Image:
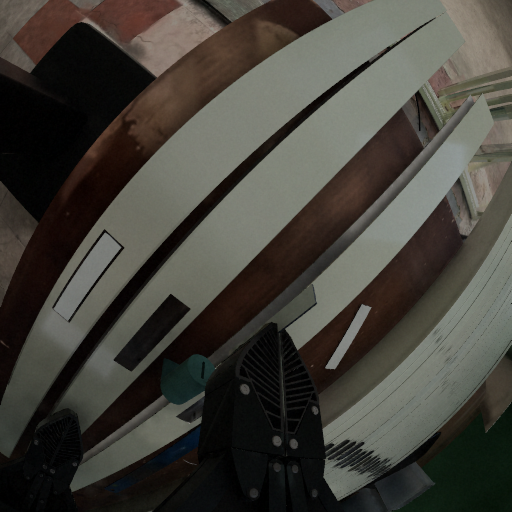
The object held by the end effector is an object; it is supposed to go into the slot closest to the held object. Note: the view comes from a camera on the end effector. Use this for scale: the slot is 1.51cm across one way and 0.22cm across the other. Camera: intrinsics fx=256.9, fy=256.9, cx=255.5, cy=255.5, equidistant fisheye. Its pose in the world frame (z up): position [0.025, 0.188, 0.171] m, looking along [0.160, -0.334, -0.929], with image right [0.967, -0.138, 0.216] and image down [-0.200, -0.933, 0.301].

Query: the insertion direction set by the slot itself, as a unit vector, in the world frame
[-0.77, -0.61, -0.20]
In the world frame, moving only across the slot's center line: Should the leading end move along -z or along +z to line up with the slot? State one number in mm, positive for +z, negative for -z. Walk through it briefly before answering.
Move toward the bottom of the picture ≈ -4.6 mm, along [0.40, -0.71, 0.58]
Move to the far side ≈ -1.4 mm, along [0.50, -0.36, -0.79]
z: -4.6 × 0.58 + -1.4 × -0.79 = -1.6 mm
Answer: -1.6
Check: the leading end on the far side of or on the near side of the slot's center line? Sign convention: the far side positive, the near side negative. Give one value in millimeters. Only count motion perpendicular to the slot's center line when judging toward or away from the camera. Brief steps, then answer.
Leading end at (228,360), slot at (203,369)
Gap along the axis ≈ 21.5 mm
Pushed straight in, it lands at (208,374)
Its miss has a component of 1.3 px to the far side
Scale that way ≈ 0.93 px/mm
Offset = 1.3 / 0.93 = 1.4 mm
Answer: 1.4
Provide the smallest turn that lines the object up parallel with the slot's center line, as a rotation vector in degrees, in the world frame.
[-5, 8, -7]
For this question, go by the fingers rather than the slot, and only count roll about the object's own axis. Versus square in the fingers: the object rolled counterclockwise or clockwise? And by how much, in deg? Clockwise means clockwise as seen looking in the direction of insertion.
Clockwise, 1 degree
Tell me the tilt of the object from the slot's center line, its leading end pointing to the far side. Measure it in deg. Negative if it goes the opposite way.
12
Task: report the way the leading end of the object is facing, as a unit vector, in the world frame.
[-0.65, -0.67, -0.36]
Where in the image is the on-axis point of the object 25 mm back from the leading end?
(251,343)
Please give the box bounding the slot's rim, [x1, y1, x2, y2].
[200, 361, 205, 379]
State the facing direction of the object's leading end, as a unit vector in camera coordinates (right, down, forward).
[-0.61, 0.65, 0.45]
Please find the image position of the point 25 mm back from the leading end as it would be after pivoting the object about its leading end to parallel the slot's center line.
(255,340)
